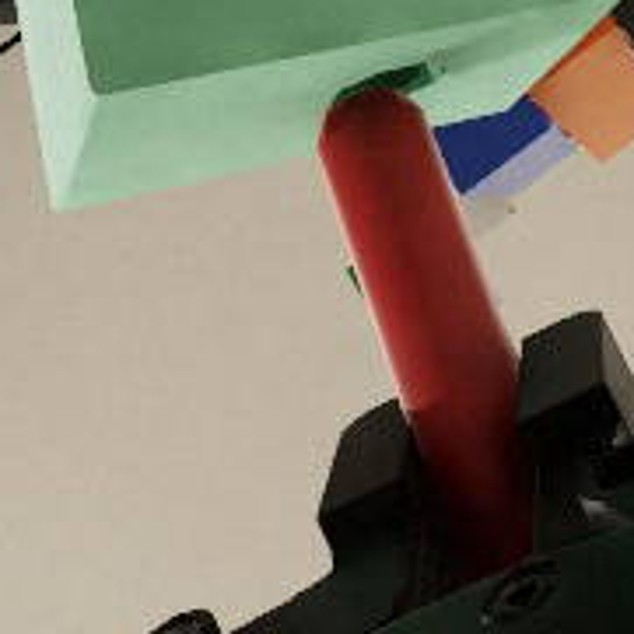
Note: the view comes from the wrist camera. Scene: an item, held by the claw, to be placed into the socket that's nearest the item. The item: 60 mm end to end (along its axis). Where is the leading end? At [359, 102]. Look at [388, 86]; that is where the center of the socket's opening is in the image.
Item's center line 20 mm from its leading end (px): [434, 311]
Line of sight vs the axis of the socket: 76 degrees
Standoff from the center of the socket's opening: 1 mm
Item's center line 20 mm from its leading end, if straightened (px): [419, 319]
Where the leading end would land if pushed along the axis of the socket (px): [357, 95]
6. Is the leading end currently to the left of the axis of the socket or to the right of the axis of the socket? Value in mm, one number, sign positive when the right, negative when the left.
-3
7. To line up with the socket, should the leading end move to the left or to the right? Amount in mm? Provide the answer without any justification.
3 mm right
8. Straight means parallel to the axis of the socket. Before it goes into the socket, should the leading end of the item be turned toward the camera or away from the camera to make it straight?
toward
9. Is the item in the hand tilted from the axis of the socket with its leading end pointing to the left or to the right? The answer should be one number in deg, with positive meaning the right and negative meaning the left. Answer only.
-4
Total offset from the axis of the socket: 3 mm
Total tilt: 6 degrees
